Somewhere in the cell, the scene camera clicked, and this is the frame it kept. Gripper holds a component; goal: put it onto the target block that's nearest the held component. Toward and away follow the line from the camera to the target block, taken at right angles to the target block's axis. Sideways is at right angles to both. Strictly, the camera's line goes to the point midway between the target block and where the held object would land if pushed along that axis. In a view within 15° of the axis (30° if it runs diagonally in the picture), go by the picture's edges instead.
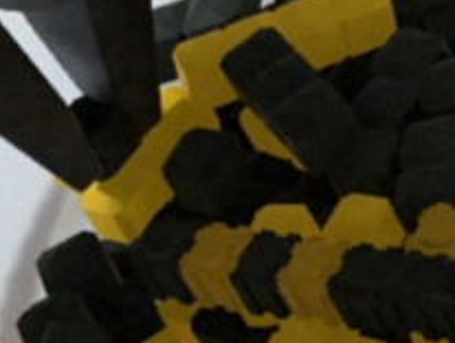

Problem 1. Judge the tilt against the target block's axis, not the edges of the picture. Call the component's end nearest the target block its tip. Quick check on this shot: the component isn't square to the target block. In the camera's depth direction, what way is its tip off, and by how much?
Toward the camera, 8°
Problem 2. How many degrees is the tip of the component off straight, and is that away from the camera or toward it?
8°, toward the camera
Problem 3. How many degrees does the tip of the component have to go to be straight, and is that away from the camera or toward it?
8°, away from the camera
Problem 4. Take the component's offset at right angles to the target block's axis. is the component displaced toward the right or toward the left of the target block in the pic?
toward the left
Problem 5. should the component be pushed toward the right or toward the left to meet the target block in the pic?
toward the right
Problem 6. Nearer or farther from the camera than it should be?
nearer
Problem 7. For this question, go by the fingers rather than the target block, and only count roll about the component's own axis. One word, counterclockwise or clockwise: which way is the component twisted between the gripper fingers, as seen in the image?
counterclockwise
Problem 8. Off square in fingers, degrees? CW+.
-12°
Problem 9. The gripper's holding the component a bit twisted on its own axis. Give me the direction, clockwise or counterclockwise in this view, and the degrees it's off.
Counterclockwise, 12°
